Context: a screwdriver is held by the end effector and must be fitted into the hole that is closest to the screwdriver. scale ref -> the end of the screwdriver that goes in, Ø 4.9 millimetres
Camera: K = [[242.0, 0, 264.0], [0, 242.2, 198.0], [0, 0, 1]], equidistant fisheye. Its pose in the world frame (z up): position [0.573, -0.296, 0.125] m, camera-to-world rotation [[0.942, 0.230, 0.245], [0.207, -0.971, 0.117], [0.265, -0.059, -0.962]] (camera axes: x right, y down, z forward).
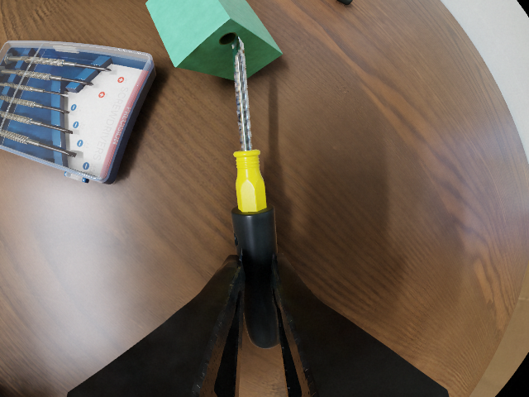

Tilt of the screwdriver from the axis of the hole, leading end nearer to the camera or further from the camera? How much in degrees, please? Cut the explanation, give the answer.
Nearer, 6°
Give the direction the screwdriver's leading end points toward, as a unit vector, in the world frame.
[-0.36, 0.89, 0.27]
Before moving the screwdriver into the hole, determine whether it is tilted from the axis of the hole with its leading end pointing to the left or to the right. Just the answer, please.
Right
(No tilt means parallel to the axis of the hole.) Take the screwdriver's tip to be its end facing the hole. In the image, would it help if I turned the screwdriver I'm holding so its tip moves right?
No
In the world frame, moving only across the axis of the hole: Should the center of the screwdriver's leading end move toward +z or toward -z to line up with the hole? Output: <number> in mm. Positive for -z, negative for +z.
0.7
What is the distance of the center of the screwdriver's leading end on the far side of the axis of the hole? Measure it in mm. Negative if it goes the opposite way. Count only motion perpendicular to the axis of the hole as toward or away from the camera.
1.1
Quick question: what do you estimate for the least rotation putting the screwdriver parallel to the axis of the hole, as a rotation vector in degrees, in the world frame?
[-12, -10, 18]
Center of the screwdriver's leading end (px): [237, 36]
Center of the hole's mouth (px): [227, 38]
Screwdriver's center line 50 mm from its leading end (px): [247, 157]
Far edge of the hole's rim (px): [230, 42]
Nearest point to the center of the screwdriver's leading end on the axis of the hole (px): [228, 39]
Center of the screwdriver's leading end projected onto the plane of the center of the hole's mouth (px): [236, 35]
